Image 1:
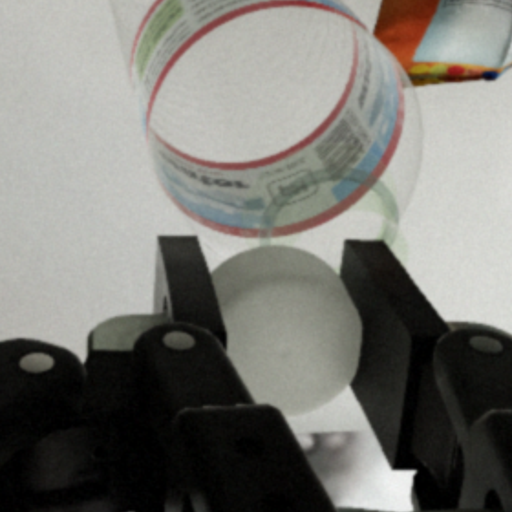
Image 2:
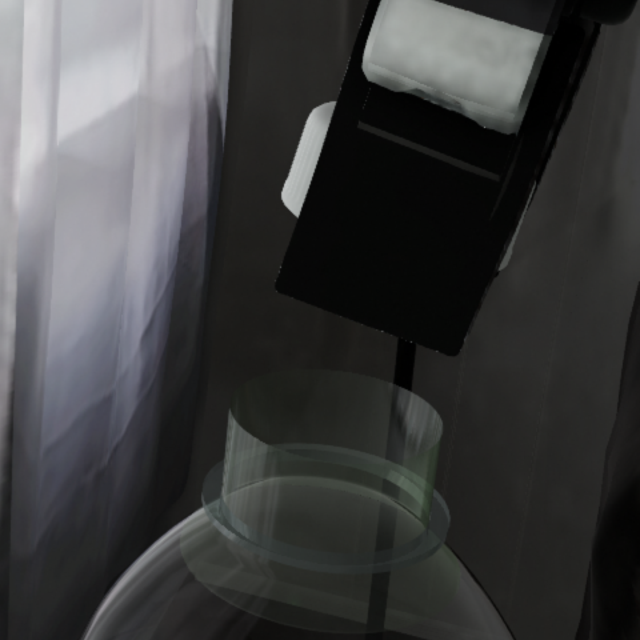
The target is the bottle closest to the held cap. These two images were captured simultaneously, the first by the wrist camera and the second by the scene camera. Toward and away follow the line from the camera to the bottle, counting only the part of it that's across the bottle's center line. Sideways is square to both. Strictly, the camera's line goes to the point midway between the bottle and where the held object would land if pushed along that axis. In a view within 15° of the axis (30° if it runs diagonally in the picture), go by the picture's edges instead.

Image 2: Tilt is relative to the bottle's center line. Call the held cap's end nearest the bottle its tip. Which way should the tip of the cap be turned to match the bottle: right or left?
Right
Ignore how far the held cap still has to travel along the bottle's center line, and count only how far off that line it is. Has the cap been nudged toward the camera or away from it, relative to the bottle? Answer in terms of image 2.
Away from it
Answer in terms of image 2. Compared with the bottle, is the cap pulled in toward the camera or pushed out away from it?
Pushed out
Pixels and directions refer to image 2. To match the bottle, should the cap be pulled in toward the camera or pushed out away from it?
Pulled in
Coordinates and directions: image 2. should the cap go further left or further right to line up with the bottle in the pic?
further left
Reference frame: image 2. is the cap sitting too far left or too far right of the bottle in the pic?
too far right
